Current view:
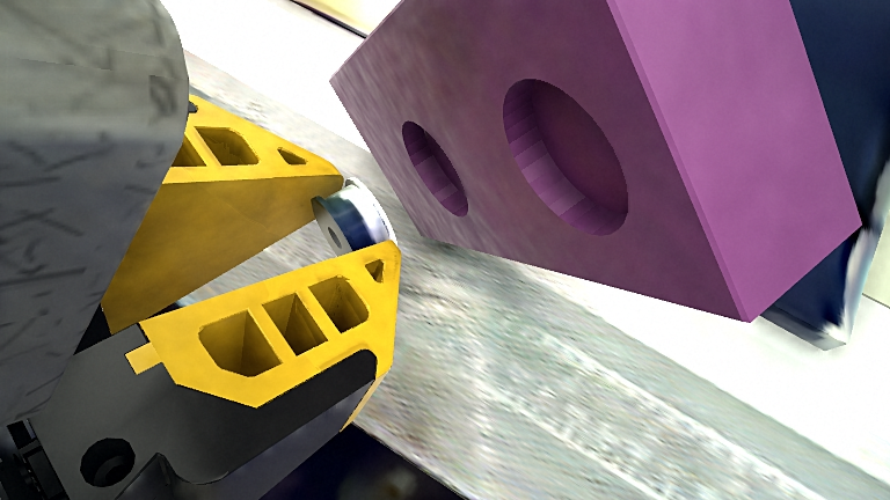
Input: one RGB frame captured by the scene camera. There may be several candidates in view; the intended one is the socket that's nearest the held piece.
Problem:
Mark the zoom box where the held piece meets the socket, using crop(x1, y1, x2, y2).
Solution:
crop(310, 50, 550, 290)
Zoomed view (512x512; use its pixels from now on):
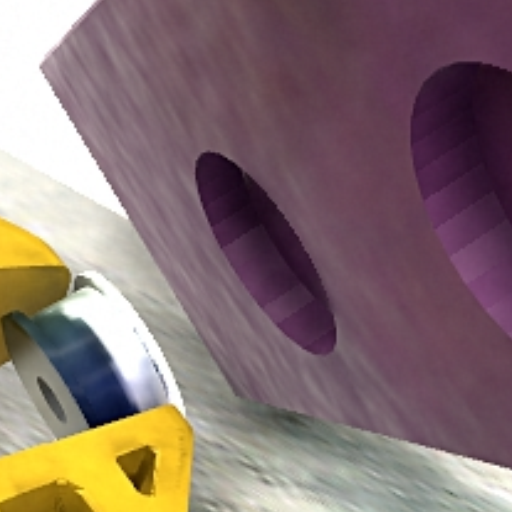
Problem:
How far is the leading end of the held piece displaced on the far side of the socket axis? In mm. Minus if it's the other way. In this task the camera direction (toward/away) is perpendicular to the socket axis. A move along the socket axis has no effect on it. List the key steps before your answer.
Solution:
Leading end at (132, 355), socket at (263, 256)
Gap along the axis ≈ 19.0 mm
Pushed straight in, it lands at (263, 270)
Its miss has a component of 8.0 px away from the camera
Scale that way ≈ 2.52 px/mm
Offset = 8.0 / 2.52 = 3.2 mm
Answer: 3.2
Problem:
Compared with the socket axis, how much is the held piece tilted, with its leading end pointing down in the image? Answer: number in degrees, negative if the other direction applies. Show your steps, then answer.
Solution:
Leading end at (132, 355)
10 mm back along its center line: (58, 397)
If it were straight, that would be at (59, 402)
The difference has a component of 4.6 px up in the image
At about 8.82 px/mm, that's 4.6 / 8.82 = 0.5 mm
Its rear end leans asin(0.5 / 10) = 3° that way, so its leading end points down in the image
Answer: 3
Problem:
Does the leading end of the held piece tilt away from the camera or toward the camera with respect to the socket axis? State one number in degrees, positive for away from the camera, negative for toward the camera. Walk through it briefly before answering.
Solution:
If it were straight, the held piece would be seen about 80° from end-on
It's seen about 75° from end-on
Its rear end leans 80 - 75 = 5° toward the camera, so its leading end points away from the camera
Answer: 5
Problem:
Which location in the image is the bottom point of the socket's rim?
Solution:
(326, 355)
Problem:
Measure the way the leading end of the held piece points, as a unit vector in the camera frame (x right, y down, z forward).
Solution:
[0.80, -0.50, 0.34]
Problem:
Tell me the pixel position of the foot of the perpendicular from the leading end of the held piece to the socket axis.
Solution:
(129, 342)
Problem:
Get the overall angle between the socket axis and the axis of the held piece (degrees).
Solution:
6 degrees
